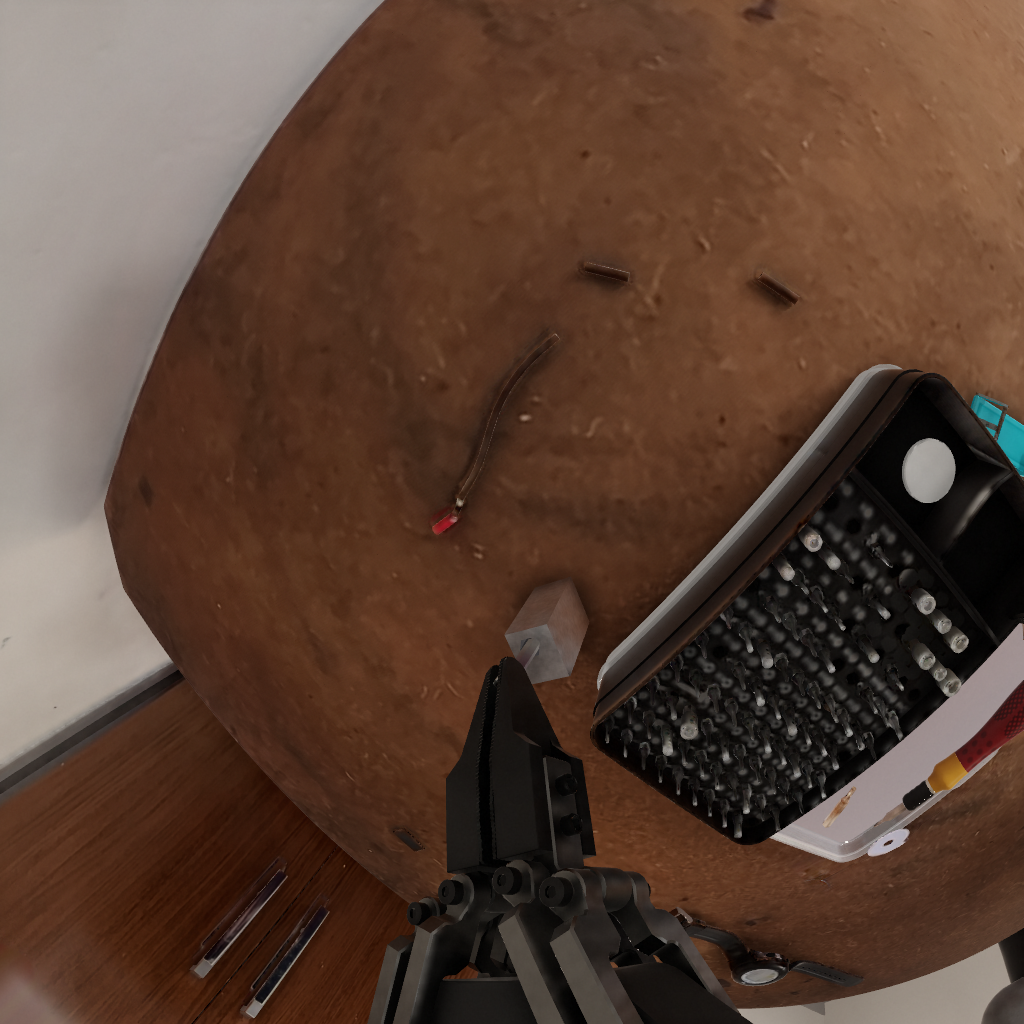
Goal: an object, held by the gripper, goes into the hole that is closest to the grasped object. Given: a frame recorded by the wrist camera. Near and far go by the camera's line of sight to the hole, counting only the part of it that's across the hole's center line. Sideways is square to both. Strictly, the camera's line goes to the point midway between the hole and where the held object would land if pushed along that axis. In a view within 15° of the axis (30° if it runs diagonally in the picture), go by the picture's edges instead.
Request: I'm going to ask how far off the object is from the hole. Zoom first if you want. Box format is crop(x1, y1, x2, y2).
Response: crop(470, 610, 570, 710)
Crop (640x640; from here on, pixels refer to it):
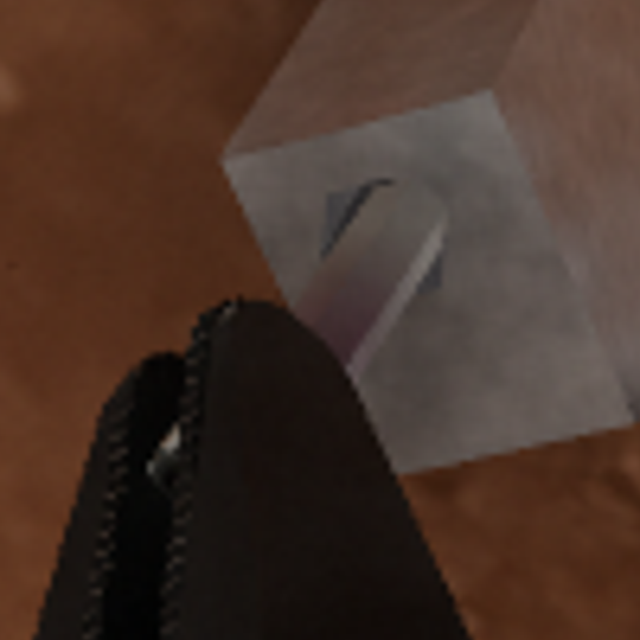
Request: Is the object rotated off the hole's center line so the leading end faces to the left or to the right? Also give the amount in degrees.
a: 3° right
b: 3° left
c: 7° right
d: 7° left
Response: a
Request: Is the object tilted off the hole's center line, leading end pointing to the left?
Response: No
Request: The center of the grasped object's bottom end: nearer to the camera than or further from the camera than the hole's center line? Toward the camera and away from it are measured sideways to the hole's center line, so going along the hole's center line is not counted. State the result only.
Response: Nearer
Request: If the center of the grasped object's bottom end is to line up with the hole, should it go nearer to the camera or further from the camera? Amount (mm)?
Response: Further, 4.1 mm
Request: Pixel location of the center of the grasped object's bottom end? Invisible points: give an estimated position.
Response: (409, 216)
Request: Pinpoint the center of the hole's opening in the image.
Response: (383, 241)
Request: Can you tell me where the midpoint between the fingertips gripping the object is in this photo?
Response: (221, 297)
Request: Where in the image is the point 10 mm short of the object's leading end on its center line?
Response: (347, 309)
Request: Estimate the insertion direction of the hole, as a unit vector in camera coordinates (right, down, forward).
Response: [0.29, -0.25, 0.92]
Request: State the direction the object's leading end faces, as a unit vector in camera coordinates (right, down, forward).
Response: [0.34, -0.23, 0.91]
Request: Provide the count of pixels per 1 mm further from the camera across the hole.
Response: 15.8
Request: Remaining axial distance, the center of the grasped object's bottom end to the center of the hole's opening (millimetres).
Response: 2.9 mm
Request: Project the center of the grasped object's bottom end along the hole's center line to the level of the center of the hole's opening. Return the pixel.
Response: (423, 189)
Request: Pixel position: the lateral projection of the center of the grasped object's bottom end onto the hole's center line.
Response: (369, 269)
